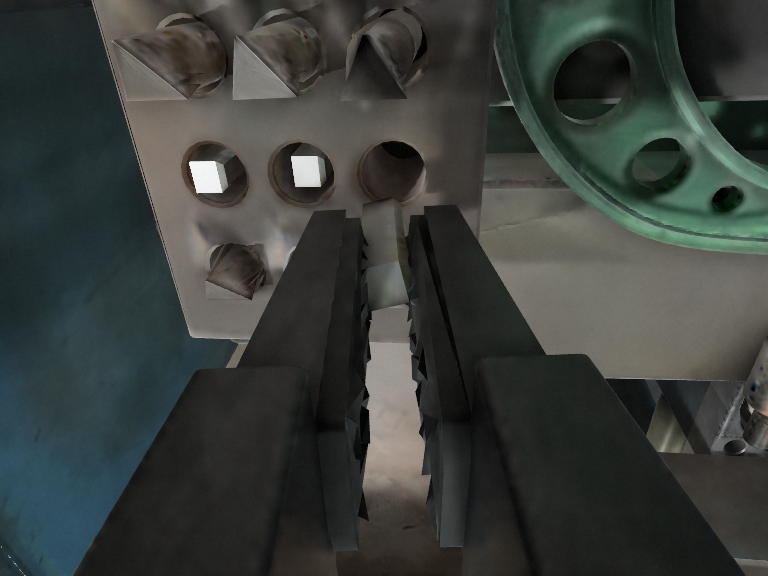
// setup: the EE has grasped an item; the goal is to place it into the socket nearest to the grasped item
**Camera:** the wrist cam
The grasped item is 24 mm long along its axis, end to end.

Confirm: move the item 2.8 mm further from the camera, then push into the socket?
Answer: No. That move goes the wrong way. Swing the item's tail end 6 degrees to the left and 4 degrees further from the camera, pivoting on its leading end. Shift the item 2.8 mm nearer to the camera. Then push it straight in.
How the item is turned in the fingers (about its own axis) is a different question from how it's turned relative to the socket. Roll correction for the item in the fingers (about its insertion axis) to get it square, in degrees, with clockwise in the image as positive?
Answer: 12°
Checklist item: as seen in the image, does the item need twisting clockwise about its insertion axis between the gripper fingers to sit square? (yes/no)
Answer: Yes
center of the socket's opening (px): (393, 174)
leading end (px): (385, 216)
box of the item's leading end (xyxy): [362, 195, 407, 237]
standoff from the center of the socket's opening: 12.8 mm
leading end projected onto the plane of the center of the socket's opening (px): (392, 189)
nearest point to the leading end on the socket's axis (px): (386, 200)
